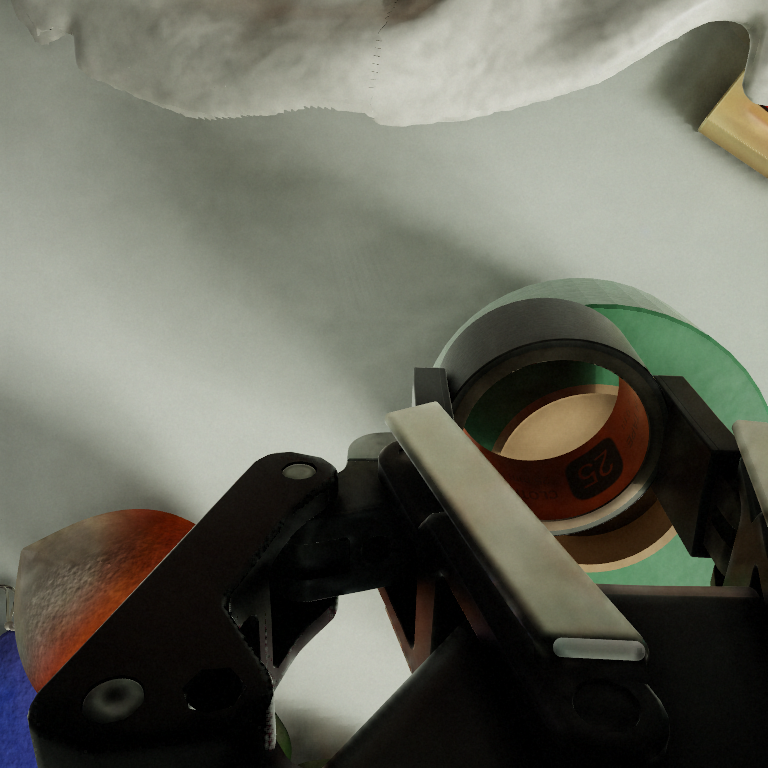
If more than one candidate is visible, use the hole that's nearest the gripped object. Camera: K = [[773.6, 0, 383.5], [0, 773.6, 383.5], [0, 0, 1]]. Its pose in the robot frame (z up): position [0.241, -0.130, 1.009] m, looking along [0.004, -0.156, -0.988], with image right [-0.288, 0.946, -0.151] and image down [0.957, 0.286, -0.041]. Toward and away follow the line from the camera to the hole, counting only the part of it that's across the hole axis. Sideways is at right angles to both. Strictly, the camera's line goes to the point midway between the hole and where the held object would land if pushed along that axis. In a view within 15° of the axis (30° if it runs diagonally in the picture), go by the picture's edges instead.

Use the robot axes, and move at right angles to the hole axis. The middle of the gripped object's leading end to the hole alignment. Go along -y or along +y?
+y
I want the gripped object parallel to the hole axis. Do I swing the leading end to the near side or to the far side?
far side
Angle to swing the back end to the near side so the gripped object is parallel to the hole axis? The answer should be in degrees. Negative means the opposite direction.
9
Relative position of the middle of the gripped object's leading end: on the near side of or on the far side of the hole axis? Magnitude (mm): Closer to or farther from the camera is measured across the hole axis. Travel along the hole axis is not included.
near side, 30.2 mm
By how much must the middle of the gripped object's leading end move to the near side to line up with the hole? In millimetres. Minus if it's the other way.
-30.2
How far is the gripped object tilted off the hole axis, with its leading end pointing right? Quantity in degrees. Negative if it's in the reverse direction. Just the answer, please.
-1
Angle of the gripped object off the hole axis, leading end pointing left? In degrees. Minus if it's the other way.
1
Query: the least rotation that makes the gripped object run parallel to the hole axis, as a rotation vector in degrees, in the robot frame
[6, -7, -1]
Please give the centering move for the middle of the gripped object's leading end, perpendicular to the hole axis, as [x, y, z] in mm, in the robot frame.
[19.9, 21.3, -9.5]
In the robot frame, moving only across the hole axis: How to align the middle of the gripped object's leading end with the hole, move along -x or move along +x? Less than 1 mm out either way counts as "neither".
+x
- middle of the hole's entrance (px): [591, 481]
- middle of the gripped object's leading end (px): [535, 391]
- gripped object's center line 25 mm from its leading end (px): [555, 444]
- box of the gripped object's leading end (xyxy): [434, 296, 637, 475]
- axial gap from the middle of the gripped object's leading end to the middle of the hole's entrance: 8.9 mm
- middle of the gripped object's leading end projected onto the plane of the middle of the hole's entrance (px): [532, 380]
